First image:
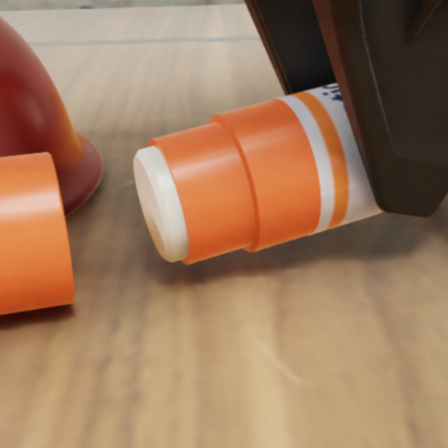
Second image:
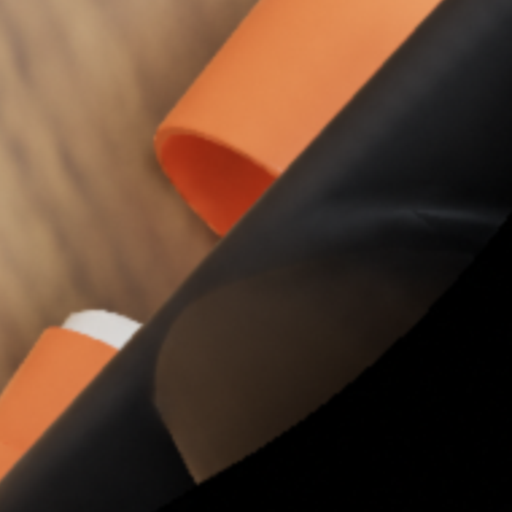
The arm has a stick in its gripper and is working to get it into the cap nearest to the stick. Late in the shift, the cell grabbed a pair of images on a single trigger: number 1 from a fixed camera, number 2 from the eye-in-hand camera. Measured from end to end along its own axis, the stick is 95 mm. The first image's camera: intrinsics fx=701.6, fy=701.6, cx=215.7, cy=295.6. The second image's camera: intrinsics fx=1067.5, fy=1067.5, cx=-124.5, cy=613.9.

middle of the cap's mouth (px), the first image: (61, 228)
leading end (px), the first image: (149, 208)
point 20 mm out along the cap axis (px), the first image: (173, 213)
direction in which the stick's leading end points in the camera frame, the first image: [-0.93, 0.30, -0.21]
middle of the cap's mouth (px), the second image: (259, 219)
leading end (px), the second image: (161, 367)
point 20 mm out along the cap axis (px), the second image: (121, 387)
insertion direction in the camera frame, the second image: [0.62, -0.76, -0.19]
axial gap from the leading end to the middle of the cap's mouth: 16.1 mm
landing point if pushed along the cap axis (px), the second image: (274, 232)
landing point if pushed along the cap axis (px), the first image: (59, 220)
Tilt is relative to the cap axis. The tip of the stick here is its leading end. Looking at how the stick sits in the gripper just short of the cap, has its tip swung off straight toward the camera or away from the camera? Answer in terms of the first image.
Its tip has swung 1.8° away from the camera.
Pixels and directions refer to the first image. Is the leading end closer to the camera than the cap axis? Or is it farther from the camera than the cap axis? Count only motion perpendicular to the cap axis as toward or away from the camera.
farther
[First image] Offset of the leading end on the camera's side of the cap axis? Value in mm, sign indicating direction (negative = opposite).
-1.2
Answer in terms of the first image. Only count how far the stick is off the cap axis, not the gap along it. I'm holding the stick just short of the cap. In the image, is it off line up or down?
up
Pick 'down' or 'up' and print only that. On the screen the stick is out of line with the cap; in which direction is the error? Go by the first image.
up
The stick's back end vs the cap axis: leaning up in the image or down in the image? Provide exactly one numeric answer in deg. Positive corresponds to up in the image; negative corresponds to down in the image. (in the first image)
+8.2
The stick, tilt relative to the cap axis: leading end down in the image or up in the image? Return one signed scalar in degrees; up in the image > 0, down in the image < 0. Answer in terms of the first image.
-8.2
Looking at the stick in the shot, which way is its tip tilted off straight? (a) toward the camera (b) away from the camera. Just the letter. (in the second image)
b
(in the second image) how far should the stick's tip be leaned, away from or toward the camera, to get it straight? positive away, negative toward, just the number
-6.4°
